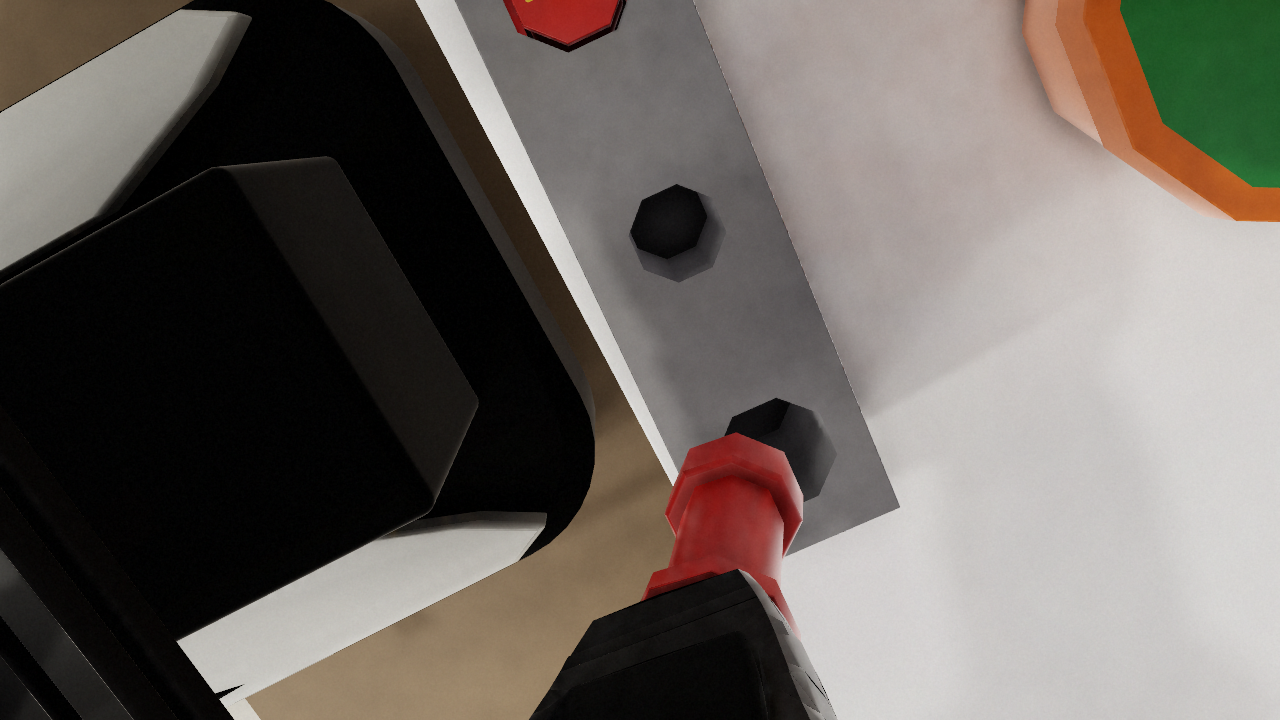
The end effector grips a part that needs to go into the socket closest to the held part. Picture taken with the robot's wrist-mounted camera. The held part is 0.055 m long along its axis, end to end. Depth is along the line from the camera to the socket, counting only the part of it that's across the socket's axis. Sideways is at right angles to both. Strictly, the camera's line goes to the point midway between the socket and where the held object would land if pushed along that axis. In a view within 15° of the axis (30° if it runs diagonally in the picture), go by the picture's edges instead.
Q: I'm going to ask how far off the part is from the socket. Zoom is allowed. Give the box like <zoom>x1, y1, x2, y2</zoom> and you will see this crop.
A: <zoom>520, 210, 960, 650</zoom>
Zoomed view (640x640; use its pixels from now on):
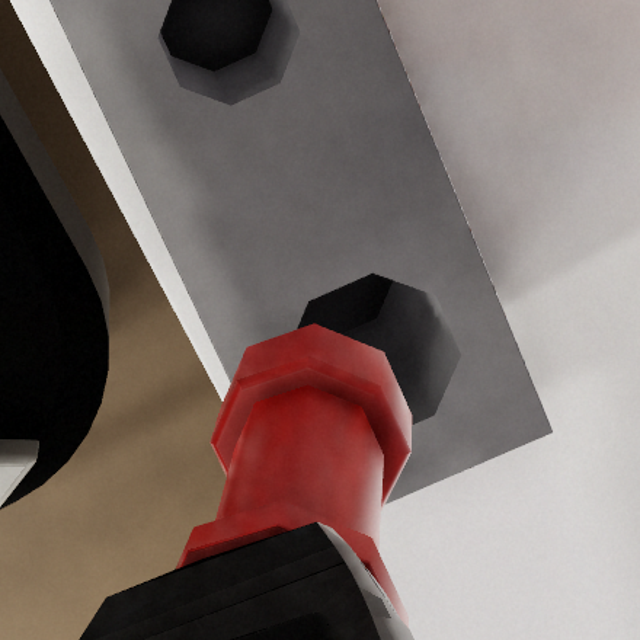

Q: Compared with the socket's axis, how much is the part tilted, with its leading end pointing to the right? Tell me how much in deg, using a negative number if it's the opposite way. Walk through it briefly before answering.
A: Leading end at [315, 406]
20 mm back along its center line: [300, 504]
If it were straight, that would be at [346, 488]
The difference has a component of 49.1 px to the left
At about 10.6 px/mm, that's 49.1 / 10.6 = 4.6 mm
Its tail end leans asin(4.6 / 20) = 13° that way, so its leading end points to the right
So: 13

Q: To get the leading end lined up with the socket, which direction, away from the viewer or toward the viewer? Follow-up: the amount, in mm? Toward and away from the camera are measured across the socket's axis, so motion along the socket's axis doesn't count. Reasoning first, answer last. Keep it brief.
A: Leading end at [315, 406], socket at [372, 359]
Gap along the axis ≈ 26.7 mm
Pushed straight in, it lands at [285, 326]
Its miss has a component of 64.9 px toward the viewer
Scale that way ≈ 7.29 px/mm
Offset = 64.9 / 7.29 = 8.9 mm
So: Away, 8.9 mm
